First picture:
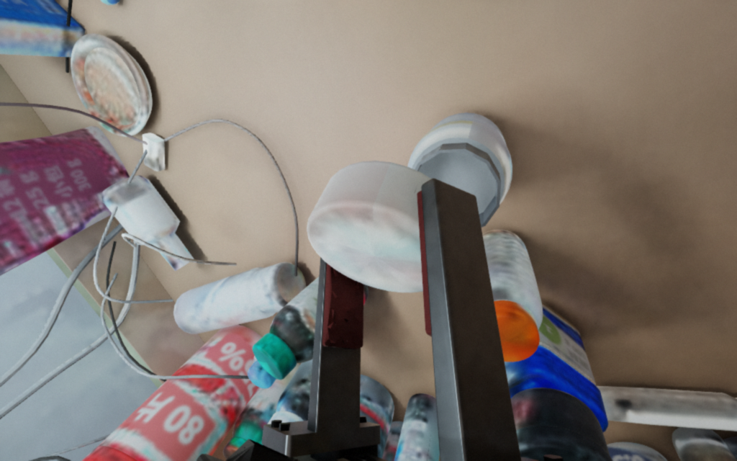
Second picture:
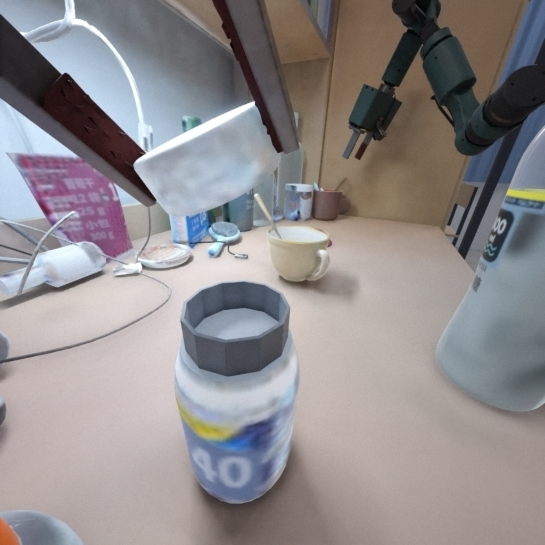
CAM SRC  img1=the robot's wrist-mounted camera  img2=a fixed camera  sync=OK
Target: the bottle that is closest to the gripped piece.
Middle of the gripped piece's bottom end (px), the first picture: (390, 213)
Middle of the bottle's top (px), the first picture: (452, 195)
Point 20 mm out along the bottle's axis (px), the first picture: (448, 209)
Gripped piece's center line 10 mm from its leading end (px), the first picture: (382, 233)
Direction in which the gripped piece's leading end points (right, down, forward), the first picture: [0.30, -0.77, 0.56]
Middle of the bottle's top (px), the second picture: (236, 305)
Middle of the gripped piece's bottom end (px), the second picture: (223, 182)
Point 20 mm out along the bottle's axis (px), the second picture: (234, 261)
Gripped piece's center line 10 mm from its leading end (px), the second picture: (210, 158)
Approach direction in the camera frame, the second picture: [-0.03, 0.90, 0.43]
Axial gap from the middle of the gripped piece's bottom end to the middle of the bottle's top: 47.1 mm
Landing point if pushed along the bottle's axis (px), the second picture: (228, 282)
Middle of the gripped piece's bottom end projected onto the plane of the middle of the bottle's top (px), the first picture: (413, 178)

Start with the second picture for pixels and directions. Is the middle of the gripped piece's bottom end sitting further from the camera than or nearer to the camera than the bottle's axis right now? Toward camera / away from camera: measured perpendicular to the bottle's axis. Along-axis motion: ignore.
Further

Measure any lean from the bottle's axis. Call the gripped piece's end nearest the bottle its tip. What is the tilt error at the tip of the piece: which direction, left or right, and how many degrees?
Right, 24.8°

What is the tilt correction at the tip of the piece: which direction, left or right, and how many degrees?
Left, 24.8°

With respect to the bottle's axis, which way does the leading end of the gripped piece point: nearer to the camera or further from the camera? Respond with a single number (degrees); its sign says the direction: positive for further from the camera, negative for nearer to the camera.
11.1

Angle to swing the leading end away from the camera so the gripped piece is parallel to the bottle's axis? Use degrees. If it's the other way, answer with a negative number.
-11.1

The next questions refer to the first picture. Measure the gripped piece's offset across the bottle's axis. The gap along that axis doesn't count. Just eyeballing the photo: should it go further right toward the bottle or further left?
It should go further right.
